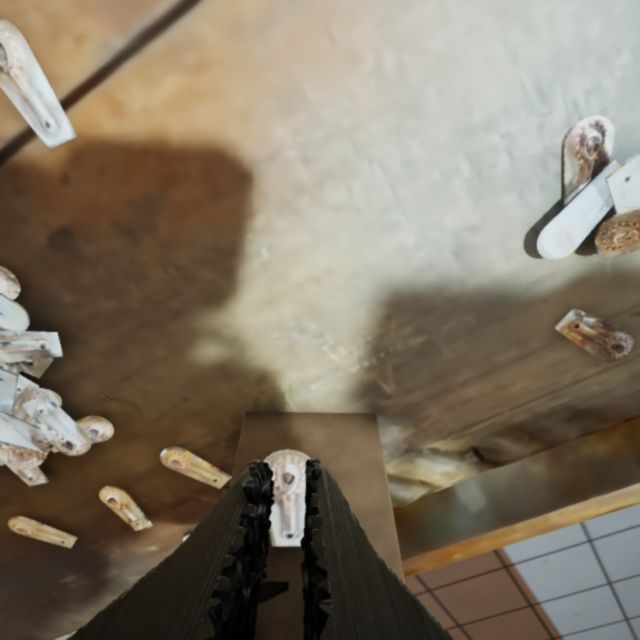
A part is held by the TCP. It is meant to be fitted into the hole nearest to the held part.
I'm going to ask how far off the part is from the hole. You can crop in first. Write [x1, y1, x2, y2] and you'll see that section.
[180, 430, 390, 640]
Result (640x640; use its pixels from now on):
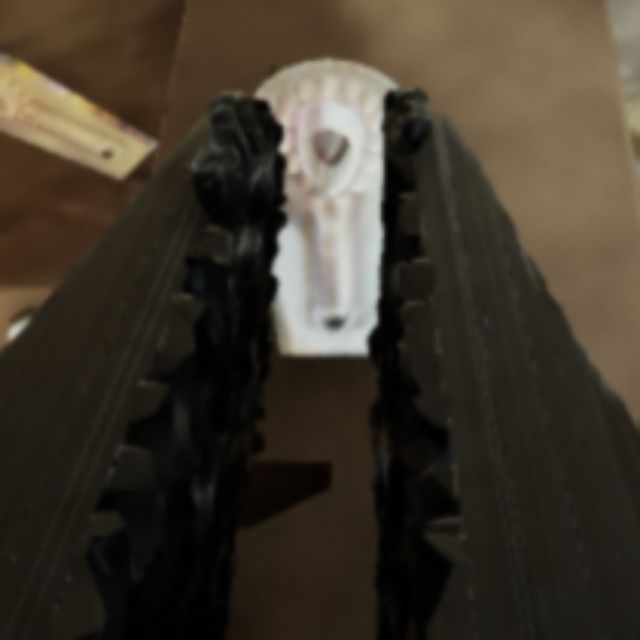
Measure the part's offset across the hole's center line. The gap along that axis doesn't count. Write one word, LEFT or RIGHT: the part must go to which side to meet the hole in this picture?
LEFT
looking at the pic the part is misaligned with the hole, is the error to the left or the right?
to the right
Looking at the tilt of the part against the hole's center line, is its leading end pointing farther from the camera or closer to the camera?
closer
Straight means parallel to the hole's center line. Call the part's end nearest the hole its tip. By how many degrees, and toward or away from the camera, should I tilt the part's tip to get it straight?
6 degrees, away from the camera.
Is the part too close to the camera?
No.
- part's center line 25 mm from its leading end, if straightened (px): [331, 128]
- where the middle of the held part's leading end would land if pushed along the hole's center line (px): [336, 427]
